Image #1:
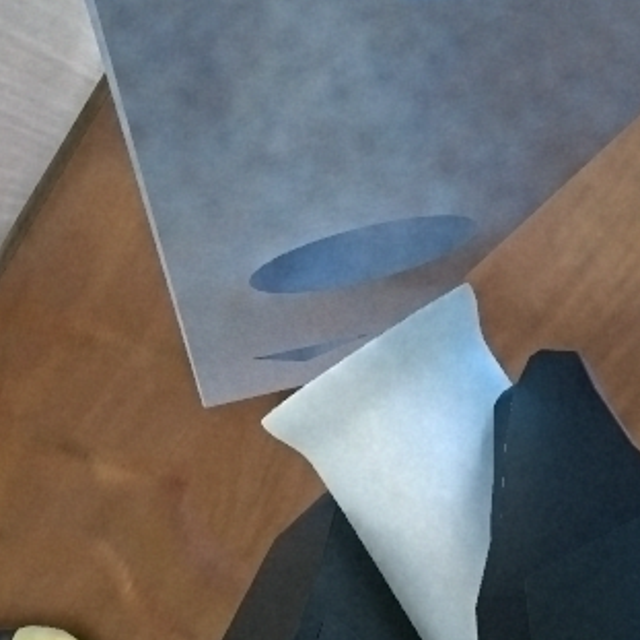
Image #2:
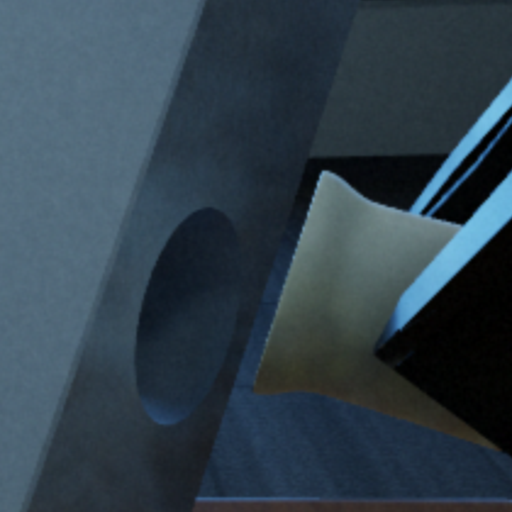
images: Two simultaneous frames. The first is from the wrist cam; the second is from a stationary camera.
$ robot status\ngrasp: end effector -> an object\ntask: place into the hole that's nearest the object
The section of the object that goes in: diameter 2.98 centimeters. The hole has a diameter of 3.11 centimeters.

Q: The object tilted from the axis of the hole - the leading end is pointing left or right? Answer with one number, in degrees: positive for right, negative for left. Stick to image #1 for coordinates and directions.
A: -20
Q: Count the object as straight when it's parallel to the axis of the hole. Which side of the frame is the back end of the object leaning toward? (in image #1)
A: Right
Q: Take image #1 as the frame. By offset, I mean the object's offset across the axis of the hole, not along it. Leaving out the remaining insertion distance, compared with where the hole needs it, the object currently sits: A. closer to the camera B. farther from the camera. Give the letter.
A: A
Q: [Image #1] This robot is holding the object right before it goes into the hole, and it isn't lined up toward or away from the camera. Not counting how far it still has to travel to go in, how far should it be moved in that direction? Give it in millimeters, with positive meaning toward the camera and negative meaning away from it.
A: -7.1 mm
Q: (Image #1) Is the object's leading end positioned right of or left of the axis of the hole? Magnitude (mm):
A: 2.8 mm left
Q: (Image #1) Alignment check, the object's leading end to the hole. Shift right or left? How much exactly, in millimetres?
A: 2.8 mm right
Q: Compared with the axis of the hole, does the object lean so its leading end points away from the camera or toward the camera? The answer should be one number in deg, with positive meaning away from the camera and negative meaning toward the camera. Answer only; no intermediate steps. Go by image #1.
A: -4
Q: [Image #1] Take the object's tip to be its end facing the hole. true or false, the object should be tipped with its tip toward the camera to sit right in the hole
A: false
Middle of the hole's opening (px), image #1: [365, 257]
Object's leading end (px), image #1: [365, 352]
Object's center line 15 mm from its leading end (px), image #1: [435, 458]
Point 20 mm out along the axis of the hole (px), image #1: [402, 406]
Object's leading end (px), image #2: [286, 282]
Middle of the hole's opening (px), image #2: [192, 317]
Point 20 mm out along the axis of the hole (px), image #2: [333, 349]
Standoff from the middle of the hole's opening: 13.0 mm
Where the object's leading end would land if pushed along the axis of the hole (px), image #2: [196, 265]
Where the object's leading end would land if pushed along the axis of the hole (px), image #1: [340, 250]
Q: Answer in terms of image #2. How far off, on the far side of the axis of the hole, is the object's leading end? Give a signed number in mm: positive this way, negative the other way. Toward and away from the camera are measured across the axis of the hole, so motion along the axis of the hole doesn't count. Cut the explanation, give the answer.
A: -2.5
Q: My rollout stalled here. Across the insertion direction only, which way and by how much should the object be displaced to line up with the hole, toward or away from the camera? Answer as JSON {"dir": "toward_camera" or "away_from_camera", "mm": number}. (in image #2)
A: {"dir": "away_from_camera", "mm": 2.5}
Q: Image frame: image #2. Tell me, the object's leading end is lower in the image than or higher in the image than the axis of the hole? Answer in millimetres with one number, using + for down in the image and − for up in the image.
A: -7.2
